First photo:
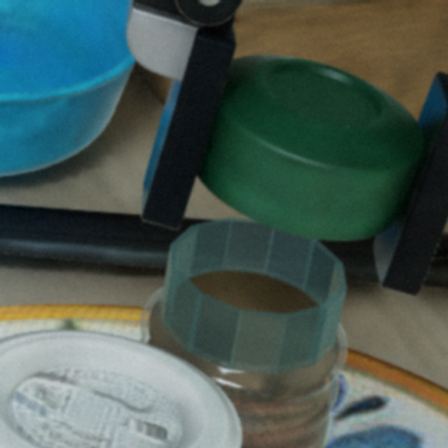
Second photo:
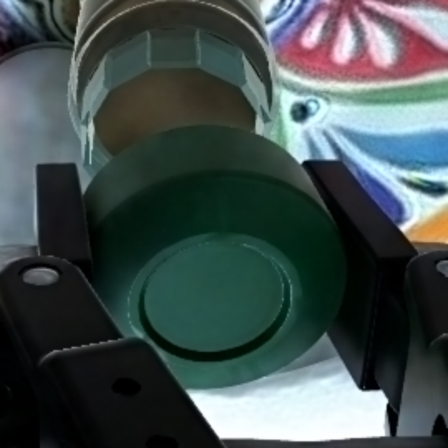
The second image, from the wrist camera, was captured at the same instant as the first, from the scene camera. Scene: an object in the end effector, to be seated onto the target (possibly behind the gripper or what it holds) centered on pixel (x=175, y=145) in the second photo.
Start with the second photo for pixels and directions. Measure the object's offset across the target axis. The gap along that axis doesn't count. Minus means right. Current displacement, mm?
-2.6 mm
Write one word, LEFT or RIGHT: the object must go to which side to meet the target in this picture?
LEFT
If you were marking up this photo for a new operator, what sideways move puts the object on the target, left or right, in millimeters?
Left, 2.6 mm
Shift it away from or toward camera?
Toward
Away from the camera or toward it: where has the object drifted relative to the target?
Away from it
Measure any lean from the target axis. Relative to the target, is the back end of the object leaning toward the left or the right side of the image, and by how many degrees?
Toward the right side, 6.2 degrees
